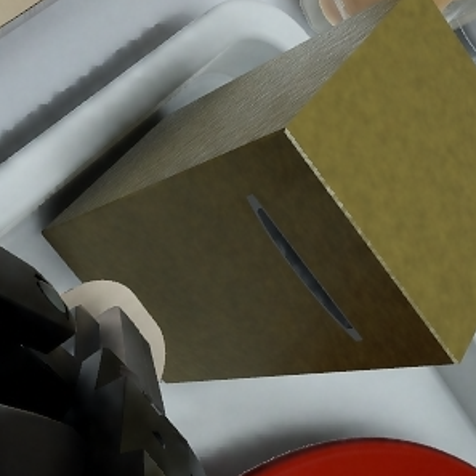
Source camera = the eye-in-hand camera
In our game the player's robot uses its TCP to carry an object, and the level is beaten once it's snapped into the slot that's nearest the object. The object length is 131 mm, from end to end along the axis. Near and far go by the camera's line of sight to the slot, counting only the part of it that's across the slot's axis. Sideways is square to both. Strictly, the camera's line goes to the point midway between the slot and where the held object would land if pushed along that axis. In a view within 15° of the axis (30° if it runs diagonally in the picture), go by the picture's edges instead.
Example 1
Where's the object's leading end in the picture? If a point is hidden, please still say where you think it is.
[144, 309]
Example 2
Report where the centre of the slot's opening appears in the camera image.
[302, 270]
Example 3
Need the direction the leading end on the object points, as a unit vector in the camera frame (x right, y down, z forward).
[0.63, -0.57, 0.53]
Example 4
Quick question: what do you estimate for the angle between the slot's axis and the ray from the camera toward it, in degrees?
55°
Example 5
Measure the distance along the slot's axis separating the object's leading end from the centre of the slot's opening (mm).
19 mm
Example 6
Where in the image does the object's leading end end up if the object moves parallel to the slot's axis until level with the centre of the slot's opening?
[195, 251]
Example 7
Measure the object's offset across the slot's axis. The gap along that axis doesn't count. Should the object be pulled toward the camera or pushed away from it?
pulled
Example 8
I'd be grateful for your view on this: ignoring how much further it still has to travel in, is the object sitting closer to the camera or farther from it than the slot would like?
farther
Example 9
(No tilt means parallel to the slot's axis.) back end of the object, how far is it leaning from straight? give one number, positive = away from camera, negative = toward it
+4°
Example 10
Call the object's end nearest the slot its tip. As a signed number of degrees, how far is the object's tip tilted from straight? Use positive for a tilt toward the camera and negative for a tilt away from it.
+4°
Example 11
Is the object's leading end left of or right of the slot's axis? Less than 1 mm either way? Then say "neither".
Left
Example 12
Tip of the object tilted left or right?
Right
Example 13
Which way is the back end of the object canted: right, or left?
It's canted left.
